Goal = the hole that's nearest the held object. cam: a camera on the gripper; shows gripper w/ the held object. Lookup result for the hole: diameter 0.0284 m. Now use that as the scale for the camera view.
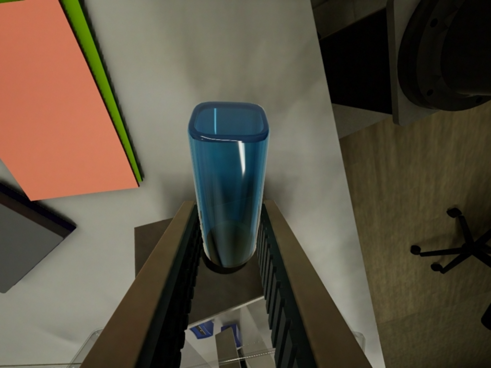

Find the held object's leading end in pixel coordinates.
[230, 240]

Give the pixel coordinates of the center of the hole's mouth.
[226, 247]

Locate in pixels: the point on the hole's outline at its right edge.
[251, 245]

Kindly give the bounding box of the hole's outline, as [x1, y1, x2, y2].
[200, 223, 250, 274]

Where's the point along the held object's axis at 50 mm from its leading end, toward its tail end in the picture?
[229, 158]

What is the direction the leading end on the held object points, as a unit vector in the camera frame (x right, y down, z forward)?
[-0.05, 0.71, 0.71]

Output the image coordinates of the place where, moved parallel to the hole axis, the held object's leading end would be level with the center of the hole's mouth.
[230, 251]

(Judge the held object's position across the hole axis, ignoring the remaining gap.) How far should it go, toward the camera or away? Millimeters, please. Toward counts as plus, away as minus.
-2.8 mm

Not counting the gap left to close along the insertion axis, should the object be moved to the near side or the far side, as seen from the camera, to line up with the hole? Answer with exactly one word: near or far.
far

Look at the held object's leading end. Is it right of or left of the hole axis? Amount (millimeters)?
Right, 2.2 mm

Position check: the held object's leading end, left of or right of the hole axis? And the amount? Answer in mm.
Right, 2.2 mm

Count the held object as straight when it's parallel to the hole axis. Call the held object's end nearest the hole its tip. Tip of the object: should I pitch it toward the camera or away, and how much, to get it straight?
Away, 9°

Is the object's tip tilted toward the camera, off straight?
Yes.
